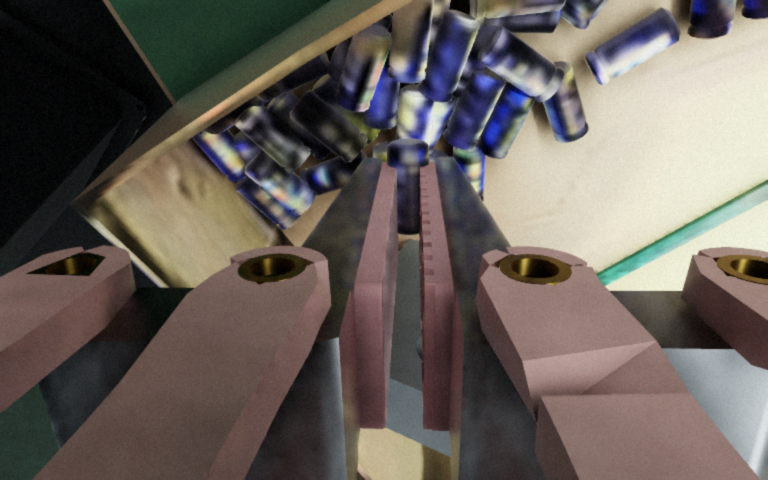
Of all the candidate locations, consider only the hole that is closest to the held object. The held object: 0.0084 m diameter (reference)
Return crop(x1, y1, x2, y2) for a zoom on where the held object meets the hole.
crop(240, 90, 610, 460)
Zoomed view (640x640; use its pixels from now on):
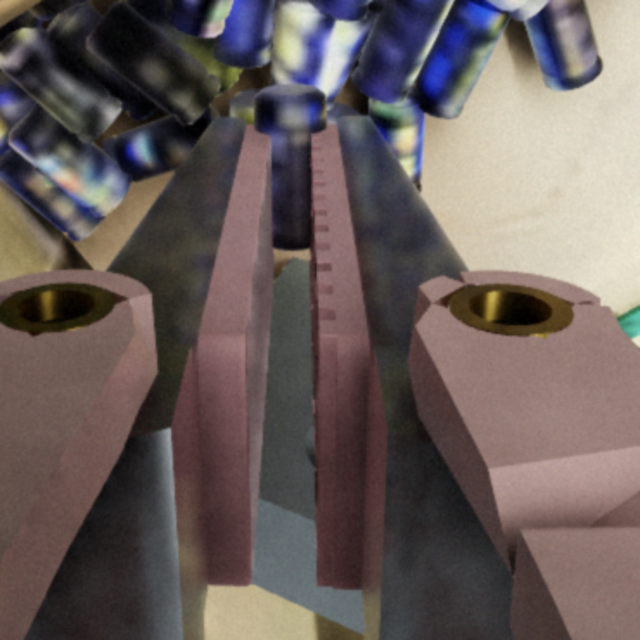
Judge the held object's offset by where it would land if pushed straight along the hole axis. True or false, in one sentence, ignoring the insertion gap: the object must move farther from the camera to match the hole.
False, it must not move farther from the camera.
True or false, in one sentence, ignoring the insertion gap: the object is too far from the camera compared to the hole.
True, it is too far from the camera.
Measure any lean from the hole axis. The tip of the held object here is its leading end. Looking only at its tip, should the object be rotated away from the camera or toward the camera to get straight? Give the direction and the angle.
Away from the camera, 16°
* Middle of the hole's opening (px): (347, 444)
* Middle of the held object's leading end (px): (292, 240)
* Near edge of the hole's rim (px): (348, 480)
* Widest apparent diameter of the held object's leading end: 68 px
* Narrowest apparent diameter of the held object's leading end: 25 px
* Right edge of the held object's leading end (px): (327, 240)
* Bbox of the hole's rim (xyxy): [304, 411, 391, 479]
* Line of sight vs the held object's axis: 69 deg
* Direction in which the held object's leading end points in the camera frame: [0.04, 0.92, 0.38]
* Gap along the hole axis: 3.23 cm
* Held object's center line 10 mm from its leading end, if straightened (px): (291, 171)
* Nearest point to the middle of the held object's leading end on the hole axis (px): (354, 264)
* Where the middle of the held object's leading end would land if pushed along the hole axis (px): (295, 418)
